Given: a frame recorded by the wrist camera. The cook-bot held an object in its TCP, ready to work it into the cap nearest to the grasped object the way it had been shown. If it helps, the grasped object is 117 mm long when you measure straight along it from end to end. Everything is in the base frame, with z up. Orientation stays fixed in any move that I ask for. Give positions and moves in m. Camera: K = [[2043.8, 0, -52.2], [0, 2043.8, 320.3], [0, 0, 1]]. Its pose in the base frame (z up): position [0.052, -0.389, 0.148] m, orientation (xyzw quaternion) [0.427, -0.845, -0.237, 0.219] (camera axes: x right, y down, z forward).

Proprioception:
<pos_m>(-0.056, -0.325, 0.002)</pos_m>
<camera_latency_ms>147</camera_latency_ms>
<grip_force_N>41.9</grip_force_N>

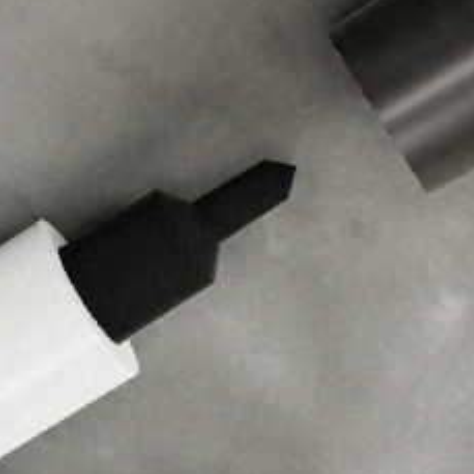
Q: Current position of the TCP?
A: (-0.056, -0.325, 0.002)
